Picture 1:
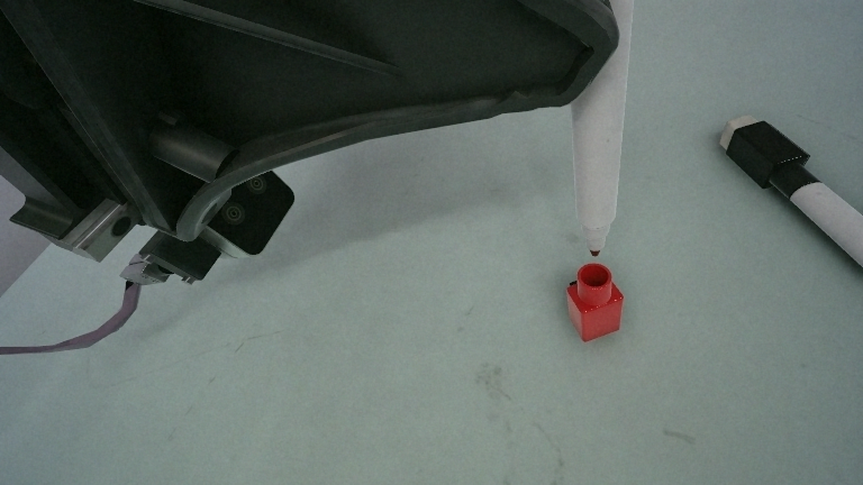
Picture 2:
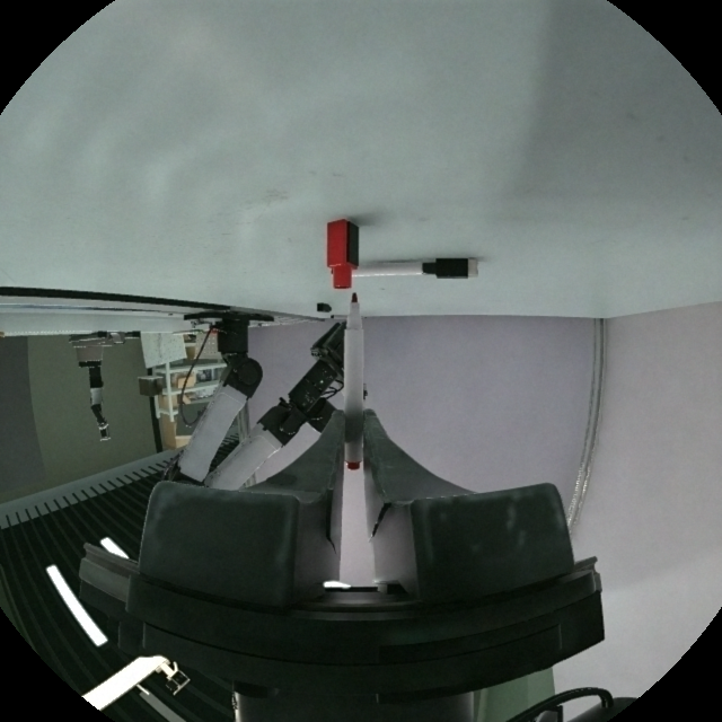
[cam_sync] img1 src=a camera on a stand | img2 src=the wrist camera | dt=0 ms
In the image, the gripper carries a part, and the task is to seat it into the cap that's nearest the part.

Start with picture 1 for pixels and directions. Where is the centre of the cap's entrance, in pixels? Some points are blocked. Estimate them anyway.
x=594, y=275

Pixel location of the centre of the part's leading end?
x=594, y=254

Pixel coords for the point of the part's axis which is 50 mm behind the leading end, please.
x=597, y=105

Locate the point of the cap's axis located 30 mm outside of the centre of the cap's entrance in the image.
x=594, y=206

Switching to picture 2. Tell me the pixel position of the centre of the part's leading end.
x=354, y=292

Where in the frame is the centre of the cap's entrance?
x=342, y=287

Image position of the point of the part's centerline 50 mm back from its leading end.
x=353, y=394

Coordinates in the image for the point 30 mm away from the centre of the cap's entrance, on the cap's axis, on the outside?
x=342, y=349

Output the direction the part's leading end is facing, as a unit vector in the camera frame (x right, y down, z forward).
[0.01, -1.00, -0.07]

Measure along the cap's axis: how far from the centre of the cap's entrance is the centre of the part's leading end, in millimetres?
2.5 mm

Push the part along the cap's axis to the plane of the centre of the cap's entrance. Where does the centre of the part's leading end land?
x=354, y=287

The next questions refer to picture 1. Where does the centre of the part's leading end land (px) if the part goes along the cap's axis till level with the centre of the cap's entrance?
x=594, y=259

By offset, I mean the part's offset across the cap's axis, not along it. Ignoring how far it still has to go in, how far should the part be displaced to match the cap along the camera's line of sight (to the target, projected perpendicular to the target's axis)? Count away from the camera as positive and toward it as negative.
-5.9 mm

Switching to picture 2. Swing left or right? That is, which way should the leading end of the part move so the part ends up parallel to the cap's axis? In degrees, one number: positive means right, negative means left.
-0.8
